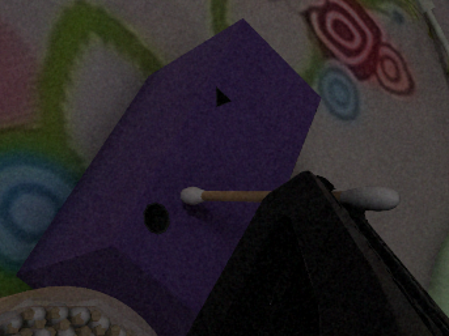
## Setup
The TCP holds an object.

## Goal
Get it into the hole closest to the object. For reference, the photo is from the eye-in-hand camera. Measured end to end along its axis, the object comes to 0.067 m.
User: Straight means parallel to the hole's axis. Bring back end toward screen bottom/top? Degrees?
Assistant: Toward screen top, 10°
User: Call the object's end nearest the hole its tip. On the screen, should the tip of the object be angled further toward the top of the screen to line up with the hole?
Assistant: No
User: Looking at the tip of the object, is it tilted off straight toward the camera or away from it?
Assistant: Away
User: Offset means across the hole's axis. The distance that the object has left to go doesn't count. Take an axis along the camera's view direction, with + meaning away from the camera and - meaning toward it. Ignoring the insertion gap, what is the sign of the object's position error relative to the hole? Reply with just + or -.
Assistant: +
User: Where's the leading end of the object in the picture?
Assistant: (183, 195)
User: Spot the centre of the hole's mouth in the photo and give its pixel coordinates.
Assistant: (156, 218)
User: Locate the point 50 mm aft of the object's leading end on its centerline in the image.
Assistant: (324, 198)
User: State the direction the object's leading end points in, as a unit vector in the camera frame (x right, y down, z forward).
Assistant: [-0.56, 0.16, 0.81]
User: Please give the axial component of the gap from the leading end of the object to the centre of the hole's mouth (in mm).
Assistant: 4.9 mm
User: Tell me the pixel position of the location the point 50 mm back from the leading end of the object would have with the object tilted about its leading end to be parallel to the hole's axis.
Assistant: (339, 139)
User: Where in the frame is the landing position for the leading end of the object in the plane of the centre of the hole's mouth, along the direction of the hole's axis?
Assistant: (171, 199)
